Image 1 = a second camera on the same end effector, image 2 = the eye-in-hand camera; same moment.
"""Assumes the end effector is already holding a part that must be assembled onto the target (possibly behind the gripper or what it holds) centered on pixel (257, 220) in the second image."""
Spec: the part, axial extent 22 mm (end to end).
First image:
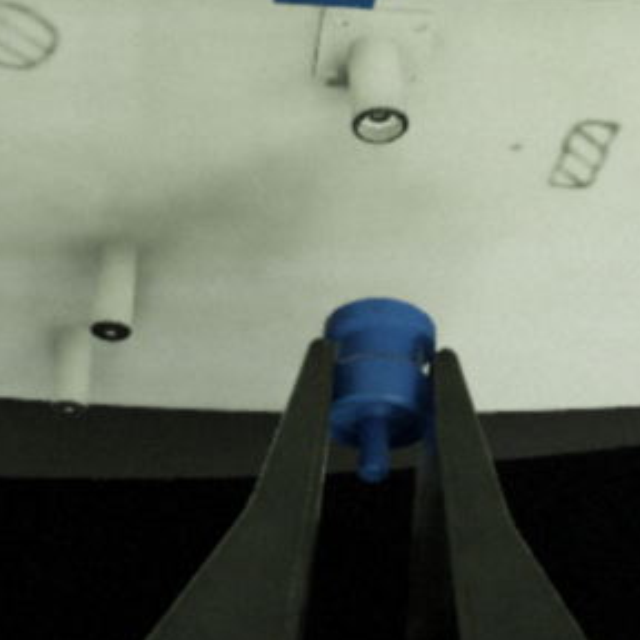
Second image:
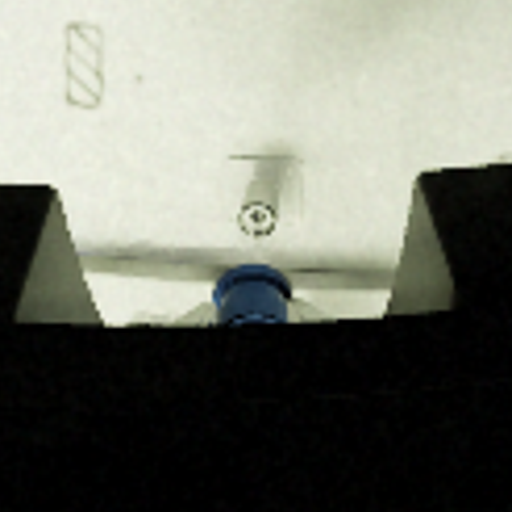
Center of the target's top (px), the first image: [380, 127]
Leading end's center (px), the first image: [379, 329]
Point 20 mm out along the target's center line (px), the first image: [389, 242]
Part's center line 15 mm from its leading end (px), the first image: [375, 425]
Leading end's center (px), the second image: [252, 293]
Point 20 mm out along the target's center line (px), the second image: [248, 261]
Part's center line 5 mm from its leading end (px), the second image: [253, 310]
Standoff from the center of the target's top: 33.5 mm
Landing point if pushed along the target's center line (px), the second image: [267, 221]
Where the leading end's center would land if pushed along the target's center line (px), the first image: [365, 127]
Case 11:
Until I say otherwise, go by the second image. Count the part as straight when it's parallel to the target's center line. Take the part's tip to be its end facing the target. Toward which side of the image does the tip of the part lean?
Left
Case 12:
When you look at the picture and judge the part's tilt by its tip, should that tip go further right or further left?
The tip should go further right.
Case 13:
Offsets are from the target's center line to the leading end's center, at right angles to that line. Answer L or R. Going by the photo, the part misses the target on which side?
R
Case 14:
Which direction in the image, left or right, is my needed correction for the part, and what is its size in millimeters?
Left, 2.1 mm
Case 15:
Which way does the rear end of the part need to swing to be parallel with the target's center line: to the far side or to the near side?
Near side
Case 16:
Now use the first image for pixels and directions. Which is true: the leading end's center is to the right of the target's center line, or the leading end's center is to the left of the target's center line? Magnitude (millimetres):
Left, 2.1 mm
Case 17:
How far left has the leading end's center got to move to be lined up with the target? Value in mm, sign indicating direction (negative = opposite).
-2.1
